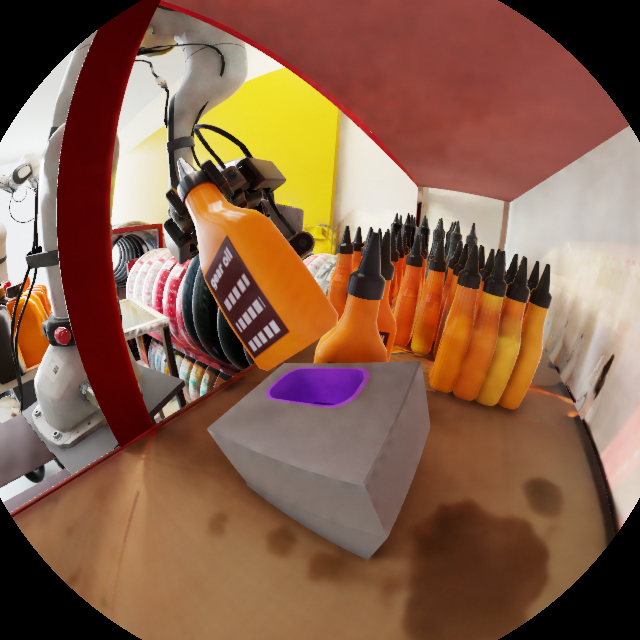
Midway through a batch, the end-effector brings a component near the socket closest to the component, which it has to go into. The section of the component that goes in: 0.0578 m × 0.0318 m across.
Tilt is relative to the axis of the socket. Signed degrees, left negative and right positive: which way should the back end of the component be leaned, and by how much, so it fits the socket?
+12.9°
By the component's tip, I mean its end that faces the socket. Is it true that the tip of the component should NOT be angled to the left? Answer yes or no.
no
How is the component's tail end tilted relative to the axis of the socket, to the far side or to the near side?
Far side
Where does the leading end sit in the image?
(300, 349)
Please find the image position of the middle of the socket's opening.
(313, 384)
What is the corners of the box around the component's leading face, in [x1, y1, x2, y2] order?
[266, 323, 339, 371]
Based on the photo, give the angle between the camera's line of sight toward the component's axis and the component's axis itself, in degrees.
87.9
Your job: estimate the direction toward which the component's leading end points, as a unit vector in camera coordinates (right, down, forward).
[0.57, 0.82, -0.01]
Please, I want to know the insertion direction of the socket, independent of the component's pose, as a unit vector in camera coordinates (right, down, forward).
[0.32, 0.91, 0.27]
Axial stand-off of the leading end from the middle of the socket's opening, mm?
23.2 mm
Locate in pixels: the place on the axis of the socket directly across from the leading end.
(299, 349)
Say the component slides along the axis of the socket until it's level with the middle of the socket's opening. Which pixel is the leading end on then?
(314, 384)
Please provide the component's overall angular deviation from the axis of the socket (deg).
22.2
